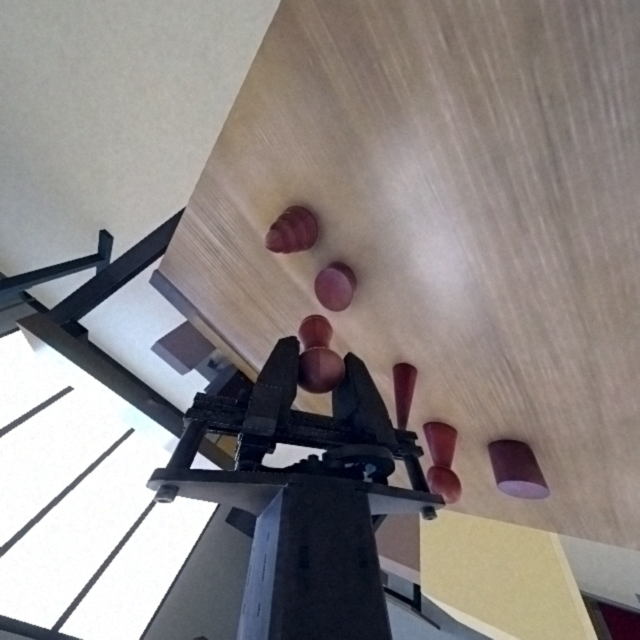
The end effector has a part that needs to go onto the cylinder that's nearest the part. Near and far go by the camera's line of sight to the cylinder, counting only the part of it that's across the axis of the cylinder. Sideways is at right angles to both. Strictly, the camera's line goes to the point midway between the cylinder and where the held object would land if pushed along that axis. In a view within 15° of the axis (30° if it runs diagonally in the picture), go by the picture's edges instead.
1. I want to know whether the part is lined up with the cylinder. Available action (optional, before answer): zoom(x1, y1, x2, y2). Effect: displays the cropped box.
zoom(220, 240, 420, 440)
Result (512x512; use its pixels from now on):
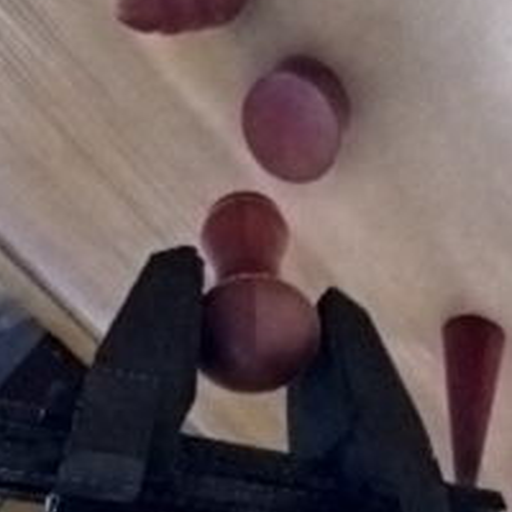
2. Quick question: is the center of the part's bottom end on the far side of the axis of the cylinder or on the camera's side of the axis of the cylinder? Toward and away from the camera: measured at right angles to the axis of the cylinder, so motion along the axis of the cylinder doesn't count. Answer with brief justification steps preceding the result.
Leading end at (243, 224), cylinder at (287, 132)
Gap along the axis ≈ 36.2 mm
Pushed straight on, it lands at (282, 161)
Its miss has a component of 27.3 px away from the camera
Scale that way ≈ 2.44 px/mm
Offset = 27.3 / 2.44 = 11.2 mm
Final answer: far side
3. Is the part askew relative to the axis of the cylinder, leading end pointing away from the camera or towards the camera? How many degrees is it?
20 degrees away
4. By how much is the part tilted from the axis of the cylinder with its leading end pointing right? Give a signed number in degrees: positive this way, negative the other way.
-18
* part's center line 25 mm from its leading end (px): (248, 275)
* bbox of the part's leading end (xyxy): [203, 188, 283, 257]
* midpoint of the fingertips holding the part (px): (248, 299)
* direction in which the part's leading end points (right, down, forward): [-0.07, -0.48, 0.88]
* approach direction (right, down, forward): [0.35, -0.57, 0.74]
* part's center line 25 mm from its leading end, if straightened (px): (207, 282)
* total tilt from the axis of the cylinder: 26 degrees
